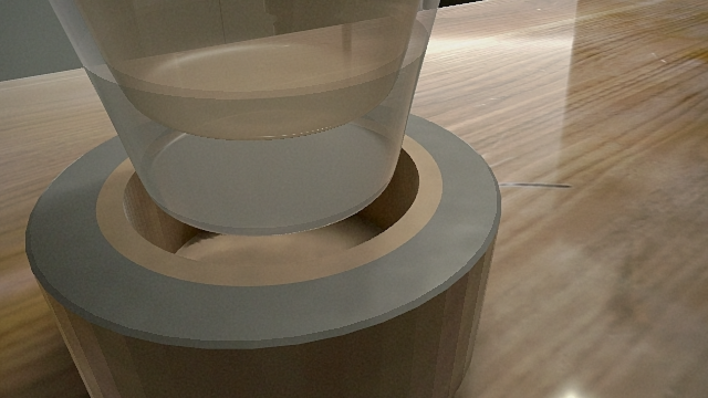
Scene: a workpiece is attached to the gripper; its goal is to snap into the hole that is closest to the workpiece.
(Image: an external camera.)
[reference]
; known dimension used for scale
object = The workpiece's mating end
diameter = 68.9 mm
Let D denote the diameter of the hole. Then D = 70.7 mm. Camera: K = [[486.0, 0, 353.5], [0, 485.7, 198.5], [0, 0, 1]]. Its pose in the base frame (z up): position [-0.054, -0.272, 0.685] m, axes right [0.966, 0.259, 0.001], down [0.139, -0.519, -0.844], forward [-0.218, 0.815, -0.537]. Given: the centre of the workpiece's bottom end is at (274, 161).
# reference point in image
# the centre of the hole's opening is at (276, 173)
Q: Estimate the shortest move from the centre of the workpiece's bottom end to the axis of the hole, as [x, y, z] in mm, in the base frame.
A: [0.1, 0.3, 0.0]

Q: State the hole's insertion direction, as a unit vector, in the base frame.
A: [0.00, 0.00, -1.00]

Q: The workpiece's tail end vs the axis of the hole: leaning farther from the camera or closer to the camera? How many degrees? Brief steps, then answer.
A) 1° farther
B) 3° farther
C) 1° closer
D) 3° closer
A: If it were straight, the workpiece would be seen about 62° from end-on
It's seen about 59° from end-on
Its tail end leans 62 - 59 = 3° closer to the camera, so its bottom points farther from the camera
So: D

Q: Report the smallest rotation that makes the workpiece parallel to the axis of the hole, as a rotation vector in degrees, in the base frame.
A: [-3, -2, 0]

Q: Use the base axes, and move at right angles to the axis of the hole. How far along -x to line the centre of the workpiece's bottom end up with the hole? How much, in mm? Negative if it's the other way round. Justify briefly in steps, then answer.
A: Move right ≈ 0.3 mm, along [0.90, 0.43, 0.00]
Move farther from the camera ≈ 0.2 mm, along [-0.43, 0.90, 0.00]
x: 0.3 × 0.9 + 0.2 × -0.43 = 0.2 mm
So: -0.2
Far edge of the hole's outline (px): (270, 117)
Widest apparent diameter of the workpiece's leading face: 249 px
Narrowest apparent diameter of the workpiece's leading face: 129 px
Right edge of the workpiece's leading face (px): (391, 152)
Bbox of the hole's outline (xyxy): [123, 116, 419, 266]
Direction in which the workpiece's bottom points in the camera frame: [-0.01, 0.81, 0.58]
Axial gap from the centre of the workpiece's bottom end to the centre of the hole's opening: 3.3 mm
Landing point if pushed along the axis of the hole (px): (275, 173)
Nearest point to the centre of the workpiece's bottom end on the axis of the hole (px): (275, 161)
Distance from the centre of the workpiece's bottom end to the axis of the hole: 0.3 mm
